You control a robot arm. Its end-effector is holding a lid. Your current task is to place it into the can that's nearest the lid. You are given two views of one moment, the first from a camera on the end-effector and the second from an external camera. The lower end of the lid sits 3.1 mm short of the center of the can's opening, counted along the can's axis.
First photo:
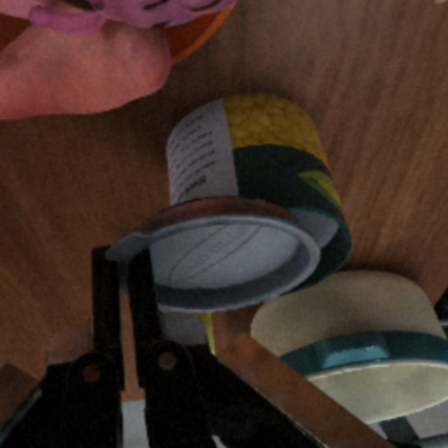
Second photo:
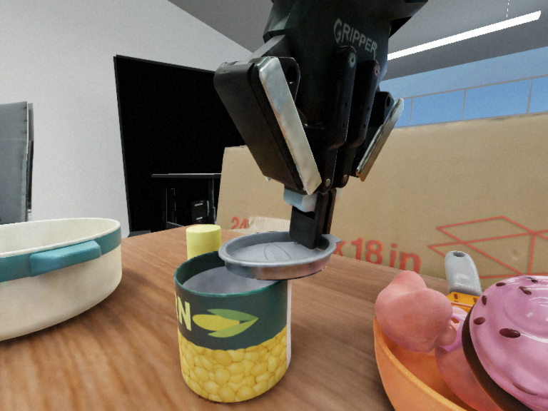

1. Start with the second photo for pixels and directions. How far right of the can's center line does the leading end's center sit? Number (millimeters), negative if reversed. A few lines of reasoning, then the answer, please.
Leading end at (277, 258), can at (235, 266)
Gap along the axis ≈ 3.1 mm
Pushed straight in, it lands at (277, 263)
Its miss has a component of 42.3 px right
Scale that way ≈ 1.73 px/mm
Offset = 42.3 / 1.73 = 24.5 mm
Answer: 24.5
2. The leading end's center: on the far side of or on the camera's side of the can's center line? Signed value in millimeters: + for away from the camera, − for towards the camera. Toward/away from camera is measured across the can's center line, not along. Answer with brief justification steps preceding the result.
The second photo: leading end at (277, 258), can at (235, 266)
The first photo: leading end at (213, 246), can at (262, 259)
Let g be the gap along the axis, d the offset away from the second photo's camera, and s the offset to the right in the second photo
s ≈ 24.4 mm
In the second photo it looks 2.5 mm out along the axis: 0.93 g + 0.38 d - 0.04 s = 2.5
In the first photo it looks -15.3 mm across the axis (right is positive): -0.81 d - 0.58 s = -15.3
Solving: g = 3.2 mm, d = 1.4 mm
Answer: 1.4
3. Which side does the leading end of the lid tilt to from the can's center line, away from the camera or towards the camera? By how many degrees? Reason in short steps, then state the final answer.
If it were straight, the lid would be seen about 69° from end-on
It's seen about 70° from end-on
Its rear end leans 70 - 69 = 1° away from the camera, so its leading end points towards the camera
Answer: 1 deg towards
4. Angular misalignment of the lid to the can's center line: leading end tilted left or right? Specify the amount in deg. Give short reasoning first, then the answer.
Leading end at (277, 258)
10 mm back along its center line: (276, 242)
If it were straight, that would be at (277, 242)
The difference has a component of 0.5 px left
At about 1.72 px/mm, that's 0.5 / 1.72 = 0.3 mm
Its rear end leans asin(0.3 / 10) = 2° that way, so its leading end points right
Answer: 2 deg right
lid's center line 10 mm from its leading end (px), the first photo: (217, 274)
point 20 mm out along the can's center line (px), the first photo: (272, 311)
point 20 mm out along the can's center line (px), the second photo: (234, 232)
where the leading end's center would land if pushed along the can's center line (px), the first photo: (212, 238)
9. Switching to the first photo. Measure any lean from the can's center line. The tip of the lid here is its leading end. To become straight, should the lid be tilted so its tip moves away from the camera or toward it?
It should be tilted so its tip moves away from the camera.
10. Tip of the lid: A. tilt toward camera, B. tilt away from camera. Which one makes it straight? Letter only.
B
